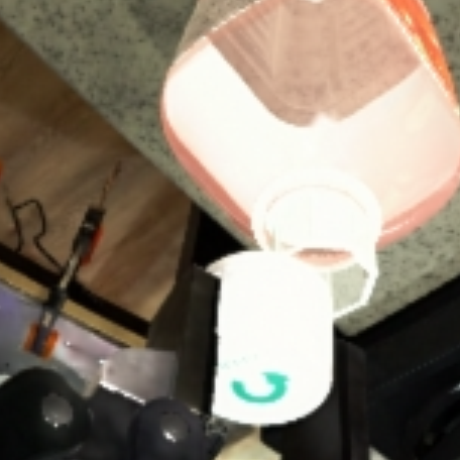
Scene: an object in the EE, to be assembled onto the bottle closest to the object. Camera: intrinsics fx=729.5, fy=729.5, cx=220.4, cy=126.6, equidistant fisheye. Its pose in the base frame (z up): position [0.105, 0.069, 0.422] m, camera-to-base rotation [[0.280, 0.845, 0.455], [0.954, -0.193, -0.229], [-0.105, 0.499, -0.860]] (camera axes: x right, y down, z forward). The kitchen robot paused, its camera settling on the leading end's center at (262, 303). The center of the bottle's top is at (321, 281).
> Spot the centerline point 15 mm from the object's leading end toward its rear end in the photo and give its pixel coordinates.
(257, 352)
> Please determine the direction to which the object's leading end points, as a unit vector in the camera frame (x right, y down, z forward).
[0.10, -0.49, 0.87]
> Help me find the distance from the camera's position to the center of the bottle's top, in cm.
16.5 cm
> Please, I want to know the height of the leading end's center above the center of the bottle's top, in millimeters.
6 mm
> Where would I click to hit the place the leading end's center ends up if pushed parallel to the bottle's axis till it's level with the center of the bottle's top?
(263, 286)
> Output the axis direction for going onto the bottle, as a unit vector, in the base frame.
[0.00, 0.00, -1.00]
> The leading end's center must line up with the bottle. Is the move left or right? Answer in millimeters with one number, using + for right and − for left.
+13
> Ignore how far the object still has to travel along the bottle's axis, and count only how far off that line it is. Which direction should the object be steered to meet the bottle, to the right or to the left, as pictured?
It should be steered to the right.
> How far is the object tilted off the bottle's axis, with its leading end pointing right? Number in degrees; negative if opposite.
0
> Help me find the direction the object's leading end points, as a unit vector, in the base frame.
[0.01, -0.01, -1.00]
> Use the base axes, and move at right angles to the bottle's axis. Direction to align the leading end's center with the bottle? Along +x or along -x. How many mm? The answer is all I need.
+x, 1 mm
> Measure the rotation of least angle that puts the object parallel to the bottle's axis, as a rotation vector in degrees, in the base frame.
[0, 1, 0]
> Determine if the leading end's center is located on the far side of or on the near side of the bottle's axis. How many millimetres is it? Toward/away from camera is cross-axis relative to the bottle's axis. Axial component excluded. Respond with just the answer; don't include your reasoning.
far side, 2 mm
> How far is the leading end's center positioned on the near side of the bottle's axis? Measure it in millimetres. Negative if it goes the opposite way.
-2
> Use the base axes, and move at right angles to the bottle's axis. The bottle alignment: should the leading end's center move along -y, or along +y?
+y
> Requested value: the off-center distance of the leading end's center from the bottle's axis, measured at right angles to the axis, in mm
13 mm
